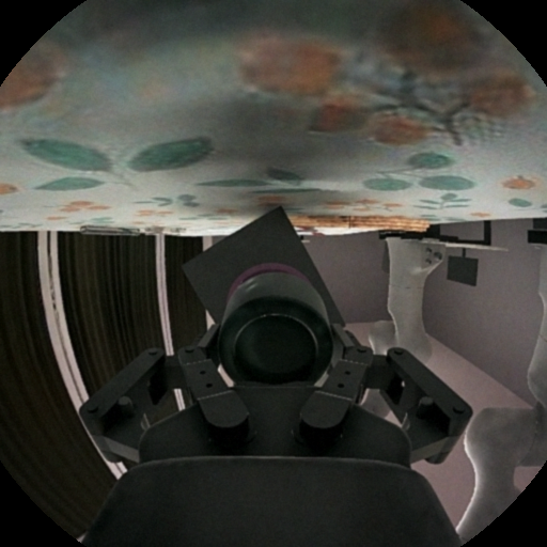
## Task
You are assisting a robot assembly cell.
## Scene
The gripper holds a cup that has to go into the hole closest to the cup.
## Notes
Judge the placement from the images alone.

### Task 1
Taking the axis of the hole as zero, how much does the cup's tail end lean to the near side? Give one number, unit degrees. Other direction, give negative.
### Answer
-0.4
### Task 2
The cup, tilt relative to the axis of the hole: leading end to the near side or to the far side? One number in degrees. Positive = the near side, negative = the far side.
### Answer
0.4
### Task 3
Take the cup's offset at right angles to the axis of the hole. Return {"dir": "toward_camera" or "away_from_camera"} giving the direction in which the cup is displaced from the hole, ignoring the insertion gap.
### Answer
{"dir": "toward_camera"}
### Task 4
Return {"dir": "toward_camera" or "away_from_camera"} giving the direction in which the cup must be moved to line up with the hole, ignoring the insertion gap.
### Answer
{"dir": "away_from_camera"}
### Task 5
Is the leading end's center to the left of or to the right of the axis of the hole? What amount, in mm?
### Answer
right, 3.9 mm
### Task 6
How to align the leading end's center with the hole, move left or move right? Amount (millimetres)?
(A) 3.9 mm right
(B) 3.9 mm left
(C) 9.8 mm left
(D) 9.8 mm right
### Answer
B
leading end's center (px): (275, 323)
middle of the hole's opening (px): (272, 309)
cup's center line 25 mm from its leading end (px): (275, 337)
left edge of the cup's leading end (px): (224, 319)
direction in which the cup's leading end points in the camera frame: [0.01, -0.14, 0.99]
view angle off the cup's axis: 20.5°
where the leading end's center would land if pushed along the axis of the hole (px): (276, 304)
